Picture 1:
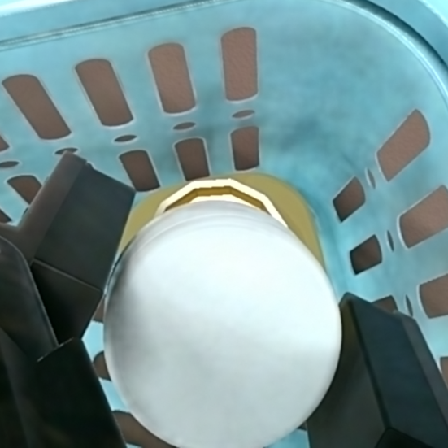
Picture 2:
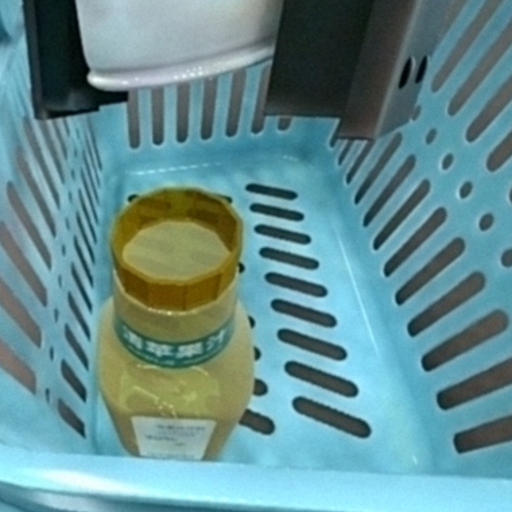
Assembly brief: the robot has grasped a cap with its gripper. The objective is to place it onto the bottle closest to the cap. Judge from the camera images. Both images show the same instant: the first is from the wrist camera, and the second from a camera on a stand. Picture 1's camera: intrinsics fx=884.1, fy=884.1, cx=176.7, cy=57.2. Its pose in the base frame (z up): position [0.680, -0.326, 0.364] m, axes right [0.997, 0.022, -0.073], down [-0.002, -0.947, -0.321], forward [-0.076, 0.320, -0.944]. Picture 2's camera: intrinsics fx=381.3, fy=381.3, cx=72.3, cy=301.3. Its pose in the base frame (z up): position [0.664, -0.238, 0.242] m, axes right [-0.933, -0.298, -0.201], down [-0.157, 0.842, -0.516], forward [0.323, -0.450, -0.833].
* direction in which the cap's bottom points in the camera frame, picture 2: [0.22, 0.74, 0.63]
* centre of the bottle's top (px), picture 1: (216, 252)
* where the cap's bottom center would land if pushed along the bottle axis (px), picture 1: (219, 318)
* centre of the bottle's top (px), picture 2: (174, 231)
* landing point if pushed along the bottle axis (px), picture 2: (180, 192)
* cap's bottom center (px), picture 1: (214, 309)
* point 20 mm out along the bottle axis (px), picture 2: (176, 167)
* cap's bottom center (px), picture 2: (187, 58)

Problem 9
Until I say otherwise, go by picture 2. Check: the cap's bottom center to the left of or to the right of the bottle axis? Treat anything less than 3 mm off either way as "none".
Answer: none

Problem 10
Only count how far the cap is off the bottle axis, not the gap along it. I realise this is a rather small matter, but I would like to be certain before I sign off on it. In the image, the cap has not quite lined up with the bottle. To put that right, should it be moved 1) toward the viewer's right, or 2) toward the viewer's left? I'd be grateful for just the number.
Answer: 2
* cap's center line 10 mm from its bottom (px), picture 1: (219, 324)

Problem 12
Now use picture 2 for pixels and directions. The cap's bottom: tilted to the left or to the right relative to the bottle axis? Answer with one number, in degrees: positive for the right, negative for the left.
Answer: 5
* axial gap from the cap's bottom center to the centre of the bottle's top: 34.7 mm

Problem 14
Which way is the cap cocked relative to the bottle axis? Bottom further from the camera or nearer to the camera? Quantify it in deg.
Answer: nearer, 17°

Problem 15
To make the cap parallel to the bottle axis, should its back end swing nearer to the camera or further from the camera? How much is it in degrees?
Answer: nearer, 17°

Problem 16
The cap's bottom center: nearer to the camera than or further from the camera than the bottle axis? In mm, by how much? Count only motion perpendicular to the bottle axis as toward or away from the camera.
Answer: further, 13.8 mm
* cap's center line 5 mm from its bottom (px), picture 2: (186, 27)

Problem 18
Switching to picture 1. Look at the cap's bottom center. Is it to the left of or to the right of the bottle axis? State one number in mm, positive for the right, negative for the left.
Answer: 0.4

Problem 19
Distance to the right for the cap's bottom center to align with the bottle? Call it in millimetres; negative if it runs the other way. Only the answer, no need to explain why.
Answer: -0.4
